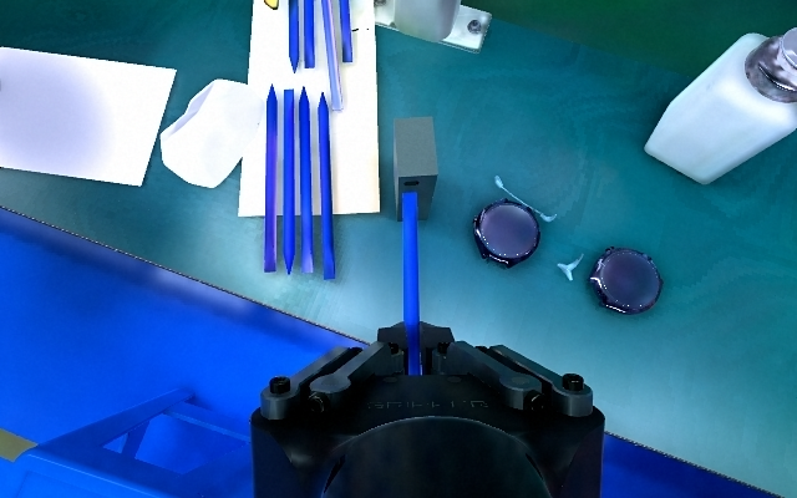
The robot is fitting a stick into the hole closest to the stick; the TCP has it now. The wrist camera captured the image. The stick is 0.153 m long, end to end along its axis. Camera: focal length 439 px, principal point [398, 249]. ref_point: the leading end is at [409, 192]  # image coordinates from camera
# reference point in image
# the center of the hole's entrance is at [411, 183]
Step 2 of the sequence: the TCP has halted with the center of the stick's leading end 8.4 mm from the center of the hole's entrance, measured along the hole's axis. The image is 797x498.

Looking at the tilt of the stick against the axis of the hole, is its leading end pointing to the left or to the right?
Right

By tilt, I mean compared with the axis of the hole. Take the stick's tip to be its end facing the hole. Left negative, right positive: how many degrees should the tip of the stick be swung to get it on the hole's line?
-3°

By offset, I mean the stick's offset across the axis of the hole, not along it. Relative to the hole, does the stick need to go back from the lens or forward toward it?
Back from the lens, 6.3 mm.

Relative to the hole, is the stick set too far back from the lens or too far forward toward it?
Too far forward toward the lens, 6.3 mm.

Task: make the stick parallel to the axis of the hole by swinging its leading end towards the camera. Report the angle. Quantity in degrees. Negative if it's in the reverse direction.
5

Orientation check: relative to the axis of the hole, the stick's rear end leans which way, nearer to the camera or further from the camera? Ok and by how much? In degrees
5 degrees nearer

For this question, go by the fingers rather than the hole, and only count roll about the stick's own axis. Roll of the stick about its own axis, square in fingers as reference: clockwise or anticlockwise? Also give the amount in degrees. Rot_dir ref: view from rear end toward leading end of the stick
Unclear from this view: somewhere between 0 degrees and 41 degrees anticlockwise. I'd look again from closer, or from another side.

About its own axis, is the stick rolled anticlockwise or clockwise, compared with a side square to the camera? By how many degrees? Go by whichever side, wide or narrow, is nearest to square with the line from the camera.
Hard to tell from this view: probably between 9 degrees clockwise and 32 degrees anticlockwise. I'd look again from closer, or from another side.

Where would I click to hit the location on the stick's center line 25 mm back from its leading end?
[410, 233]

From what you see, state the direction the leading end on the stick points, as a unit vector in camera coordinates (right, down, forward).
[0.00, -0.94, 0.33]

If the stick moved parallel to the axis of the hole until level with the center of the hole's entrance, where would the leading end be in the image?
[408, 179]

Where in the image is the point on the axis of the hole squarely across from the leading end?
[412, 196]

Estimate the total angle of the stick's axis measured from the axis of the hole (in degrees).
6
